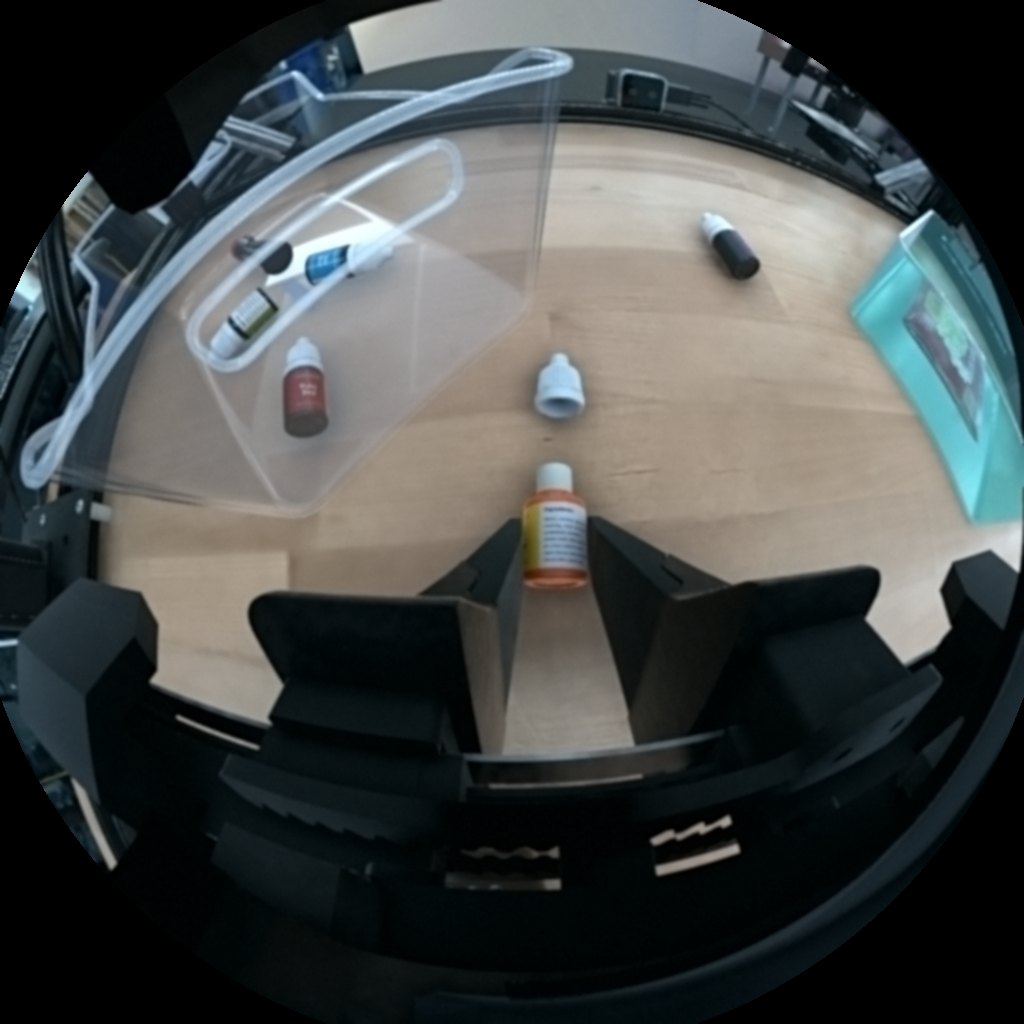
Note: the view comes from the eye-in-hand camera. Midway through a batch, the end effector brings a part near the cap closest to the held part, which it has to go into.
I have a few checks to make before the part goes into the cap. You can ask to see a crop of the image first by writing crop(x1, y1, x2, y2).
crop(400, 320, 680, 600)
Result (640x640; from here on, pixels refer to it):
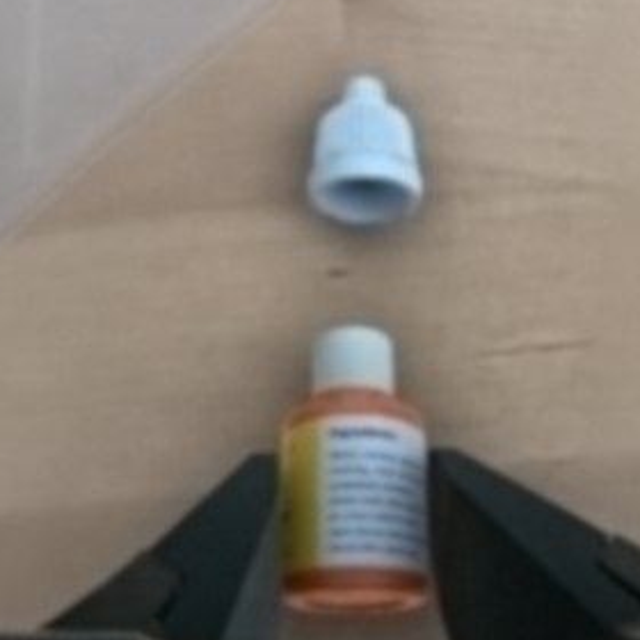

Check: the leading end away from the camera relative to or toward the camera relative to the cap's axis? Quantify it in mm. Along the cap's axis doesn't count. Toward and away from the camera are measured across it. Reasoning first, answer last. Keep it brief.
Leading end at (352, 345), cap at (364, 201)
Gap along the axis ≈ 24.2 mm
Pushed straight in, it lands at (353, 191)
Its miss has a component of 9.5 px toward the camera
Scale that way ≈ 3.0 px/mm
Offset = 9.5 / 3.0 = 3.2 mm
=> toward, 3.2 mm

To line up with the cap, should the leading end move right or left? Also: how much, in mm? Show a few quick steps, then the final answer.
Leading end at (352, 345), cap at (364, 201)
Gap along the axis ≈ 24.2 mm
Pushed straight in, it lands at (353, 191)
Its miss has a component of 11.0 px left
Scale that way ≈ 6.63 px/mm
Offset = 11.0 / 6.63 = 1.7 mm
=> right, 1.7 mm

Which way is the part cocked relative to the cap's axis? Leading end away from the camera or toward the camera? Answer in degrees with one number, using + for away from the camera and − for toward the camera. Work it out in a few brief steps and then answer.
If it were straight, the part would be seen about 73° from end-on
It's seen about 63° from end-on
Its tail end leans 73 - 63 = 10° toward the camera, so its leading end points away from the camera
=> 10

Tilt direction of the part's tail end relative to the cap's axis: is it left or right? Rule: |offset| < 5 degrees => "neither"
neither

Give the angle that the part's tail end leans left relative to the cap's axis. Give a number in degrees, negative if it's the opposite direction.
-2
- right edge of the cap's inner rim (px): (412, 202)
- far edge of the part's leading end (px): (352, 362)
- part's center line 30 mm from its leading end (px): (354, 556)
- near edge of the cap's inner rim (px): (365, 178)
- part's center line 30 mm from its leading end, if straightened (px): (346, 561)
